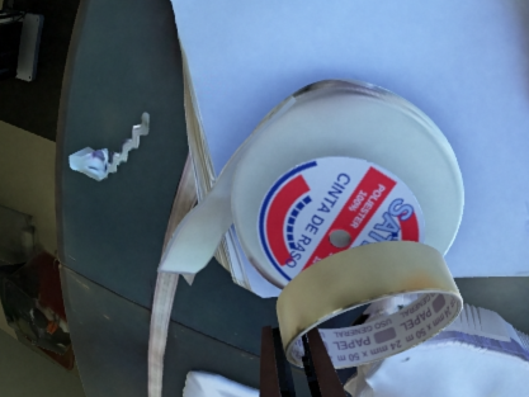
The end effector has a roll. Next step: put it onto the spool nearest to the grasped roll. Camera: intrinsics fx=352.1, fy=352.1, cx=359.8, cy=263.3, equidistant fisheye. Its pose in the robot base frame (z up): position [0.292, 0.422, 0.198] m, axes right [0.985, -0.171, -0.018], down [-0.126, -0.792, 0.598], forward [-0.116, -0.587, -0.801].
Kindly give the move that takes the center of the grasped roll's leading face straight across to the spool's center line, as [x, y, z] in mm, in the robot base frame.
[-7.7, 19.7, 0.0]
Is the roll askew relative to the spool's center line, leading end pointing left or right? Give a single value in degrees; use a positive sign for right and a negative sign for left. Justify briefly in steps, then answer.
Leading end at (363, 293)
20 mm back along its center line: (375, 333)
If it were straight, that would be at (362, 325)
The difference has a component of 14.3 px right
At about 2.35 px/mm, that's 14.3 / 2.35 = 6.1 mm
Its tail end leans asin(6.1 / 20) = 18° that way, so its leading end points left
So: -18
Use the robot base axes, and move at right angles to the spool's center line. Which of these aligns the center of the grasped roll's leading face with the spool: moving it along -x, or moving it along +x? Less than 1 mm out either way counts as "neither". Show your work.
Move right ≈ -12.2 mm, along [0.97, -0.23, 0.00]
Move to the far side ≈ -17.4 mm, along [-0.23, -0.97, 0.00]
x: -12.2 × 0.97 + -17.4 × -0.23 = -7.8 mm
So: -x
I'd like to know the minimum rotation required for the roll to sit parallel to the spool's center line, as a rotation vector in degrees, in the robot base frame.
[-24, -13, 0]
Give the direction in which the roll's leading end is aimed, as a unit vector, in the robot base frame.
[-0.22, 0.40, -0.89]
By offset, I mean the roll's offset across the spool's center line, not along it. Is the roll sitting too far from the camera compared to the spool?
Yes
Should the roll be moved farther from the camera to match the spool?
No
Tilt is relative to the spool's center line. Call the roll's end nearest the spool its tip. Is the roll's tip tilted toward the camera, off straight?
Yes.
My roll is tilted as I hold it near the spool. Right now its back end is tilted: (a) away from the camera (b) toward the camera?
a
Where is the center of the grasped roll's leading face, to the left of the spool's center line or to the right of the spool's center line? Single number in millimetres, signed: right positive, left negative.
+12.2
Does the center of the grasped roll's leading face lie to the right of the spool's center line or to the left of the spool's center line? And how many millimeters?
12.2 mm right
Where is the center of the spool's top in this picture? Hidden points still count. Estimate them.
(340, 238)
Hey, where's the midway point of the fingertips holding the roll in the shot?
(293, 346)
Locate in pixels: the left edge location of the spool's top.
(255, 234)
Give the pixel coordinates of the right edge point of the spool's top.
(426, 244)
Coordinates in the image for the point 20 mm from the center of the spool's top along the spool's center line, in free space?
(337, 264)
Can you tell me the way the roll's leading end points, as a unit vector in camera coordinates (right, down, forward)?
[-0.27, -0.82, 0.51]
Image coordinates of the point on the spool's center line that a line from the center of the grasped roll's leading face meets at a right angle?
(337, 261)
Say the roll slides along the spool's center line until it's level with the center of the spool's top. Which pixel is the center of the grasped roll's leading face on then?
(363, 269)
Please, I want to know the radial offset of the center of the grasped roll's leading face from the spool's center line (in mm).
21.2
